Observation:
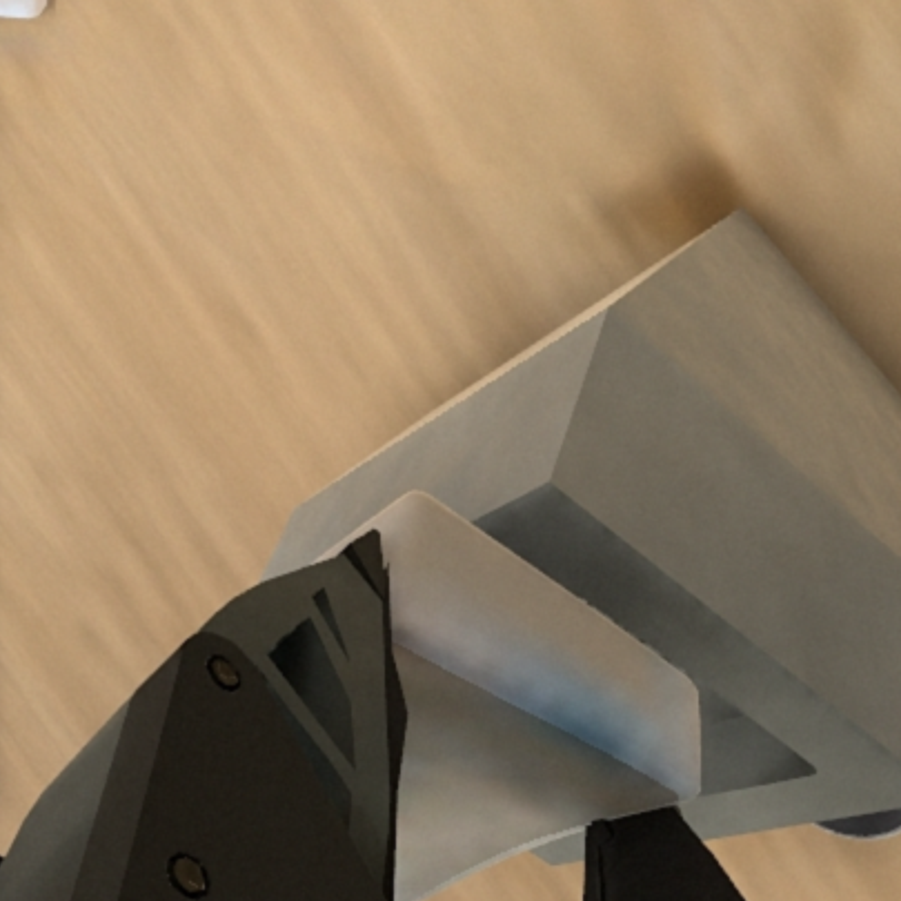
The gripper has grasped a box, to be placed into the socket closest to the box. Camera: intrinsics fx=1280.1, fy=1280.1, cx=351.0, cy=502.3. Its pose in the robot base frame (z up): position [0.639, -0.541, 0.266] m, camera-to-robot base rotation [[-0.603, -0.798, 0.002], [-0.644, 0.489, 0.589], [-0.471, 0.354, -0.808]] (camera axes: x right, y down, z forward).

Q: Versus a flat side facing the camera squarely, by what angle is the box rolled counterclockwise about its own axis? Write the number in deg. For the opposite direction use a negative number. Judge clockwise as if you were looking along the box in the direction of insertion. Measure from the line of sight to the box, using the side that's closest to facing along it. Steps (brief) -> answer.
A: Across its leading end, its midline runs from (280, 583) to (544, 763)
Square to the camera, that would run from (249, 637) to (589, 717)
So it's rolled about 32° clockwise
=> -32

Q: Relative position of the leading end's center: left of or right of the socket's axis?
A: left

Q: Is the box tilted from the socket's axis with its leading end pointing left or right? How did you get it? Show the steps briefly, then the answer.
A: Leading end at (417, 677)
10 mm back along its center line: (405, 731)
If it were straight, that would be at (395, 735)
The difference has a component of 8.4 px right
At about 7.09 px/mm, that's 8.4 / 7.09 = 1.2 mm
Its tail end leans asin(1.2 / 10) = 7° that way, so its leading end points left
=> left

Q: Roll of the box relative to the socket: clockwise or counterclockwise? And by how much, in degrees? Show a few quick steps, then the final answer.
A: Across its leading end, its midline runs from (280, 583) to (544, 763)
Matched to the socket, that would run from (280, 582) to (543, 763)
So it's rolled about 0°
=> 0°

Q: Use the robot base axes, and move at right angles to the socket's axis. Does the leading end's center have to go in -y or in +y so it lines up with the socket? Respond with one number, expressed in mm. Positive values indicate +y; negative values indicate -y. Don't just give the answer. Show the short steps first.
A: Move right ≈ 23.2 mm, along [-0.81, -0.54, -0.21]
Move away from the camera ≈ 28.6 mm, along [-0.42, 0.80, -0.43]
y: 23.2 × -0.54 + 28.6 × 0.8 = 10.4 mm
=> 10.4

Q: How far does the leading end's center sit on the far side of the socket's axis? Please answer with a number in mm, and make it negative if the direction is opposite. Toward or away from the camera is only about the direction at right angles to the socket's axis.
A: -28.6

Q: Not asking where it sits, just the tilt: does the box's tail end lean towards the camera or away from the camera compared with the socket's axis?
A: towards

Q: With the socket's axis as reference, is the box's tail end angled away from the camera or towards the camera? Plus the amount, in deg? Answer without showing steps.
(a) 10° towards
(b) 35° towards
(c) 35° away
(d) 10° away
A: a

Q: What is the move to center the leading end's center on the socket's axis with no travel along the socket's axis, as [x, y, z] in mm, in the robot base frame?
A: [-30.9, 10.2, -17.0]

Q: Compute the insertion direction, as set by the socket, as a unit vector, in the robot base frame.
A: [0.40, -0.26, -0.88]

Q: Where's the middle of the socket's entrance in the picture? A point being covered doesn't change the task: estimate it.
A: (559, 725)

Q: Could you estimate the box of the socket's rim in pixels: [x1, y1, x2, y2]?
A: [334, 585, 823, 828]

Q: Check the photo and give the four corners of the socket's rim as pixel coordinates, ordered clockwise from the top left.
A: (334, 685), (577, 585), (823, 773), (546, 828)

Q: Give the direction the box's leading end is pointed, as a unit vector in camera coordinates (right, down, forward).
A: [0.21, -0.67, 0.71]

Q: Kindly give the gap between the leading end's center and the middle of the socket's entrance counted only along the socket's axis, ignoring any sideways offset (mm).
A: 15.4

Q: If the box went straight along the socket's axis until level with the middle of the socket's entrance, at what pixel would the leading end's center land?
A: (449, 593)
